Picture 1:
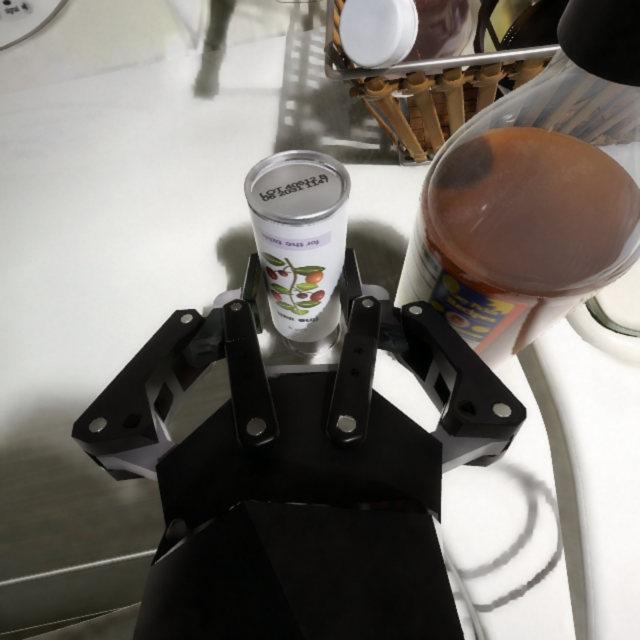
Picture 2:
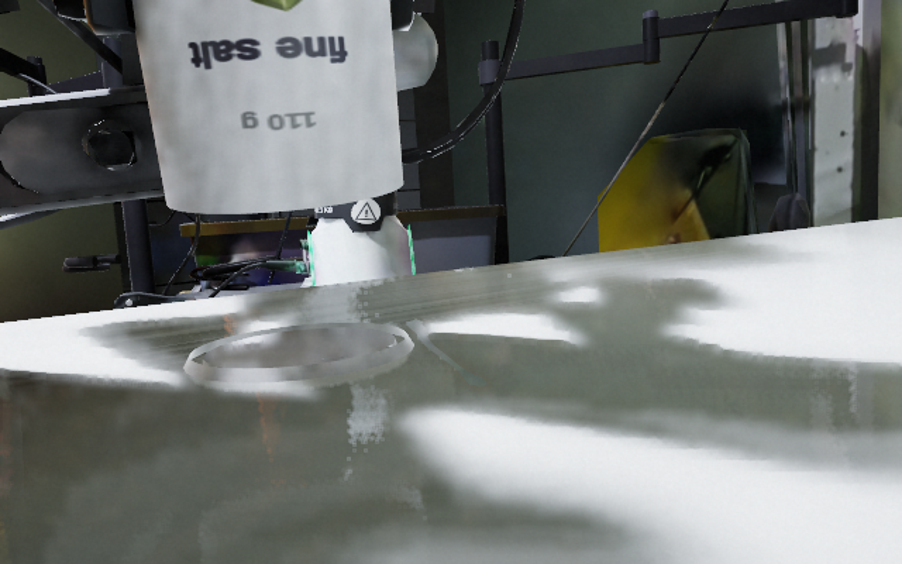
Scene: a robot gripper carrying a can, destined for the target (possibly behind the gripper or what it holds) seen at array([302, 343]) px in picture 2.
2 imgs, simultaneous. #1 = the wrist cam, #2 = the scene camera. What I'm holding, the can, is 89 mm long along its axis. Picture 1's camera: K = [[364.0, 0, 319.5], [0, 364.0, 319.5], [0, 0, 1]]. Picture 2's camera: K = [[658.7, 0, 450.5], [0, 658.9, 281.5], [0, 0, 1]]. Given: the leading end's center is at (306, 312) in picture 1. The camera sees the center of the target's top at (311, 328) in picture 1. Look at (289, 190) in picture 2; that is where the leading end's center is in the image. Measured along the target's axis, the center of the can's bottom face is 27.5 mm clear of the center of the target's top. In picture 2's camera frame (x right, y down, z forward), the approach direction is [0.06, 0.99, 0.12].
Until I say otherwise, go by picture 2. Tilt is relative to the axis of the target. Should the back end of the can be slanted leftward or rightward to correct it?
It should be slanted rightward.
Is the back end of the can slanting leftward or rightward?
It slants leftward.
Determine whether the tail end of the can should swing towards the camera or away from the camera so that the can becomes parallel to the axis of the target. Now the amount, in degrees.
away, 10.3°
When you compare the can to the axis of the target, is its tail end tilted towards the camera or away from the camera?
towards
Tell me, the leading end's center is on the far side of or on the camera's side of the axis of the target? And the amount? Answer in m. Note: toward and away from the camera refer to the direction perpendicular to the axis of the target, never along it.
far side, 0.0005 m
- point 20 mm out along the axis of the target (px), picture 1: (307, 316)
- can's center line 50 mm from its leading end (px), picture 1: (302, 253)
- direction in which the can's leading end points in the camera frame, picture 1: [0.01, 0.54, 0.84]
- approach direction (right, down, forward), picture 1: [0.08, 0.39, 0.92]
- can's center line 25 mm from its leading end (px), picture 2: (270, 40)
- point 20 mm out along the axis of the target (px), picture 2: (292, 233)
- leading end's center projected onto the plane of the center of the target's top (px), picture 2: (302, 343)
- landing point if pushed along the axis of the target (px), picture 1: (310, 329)
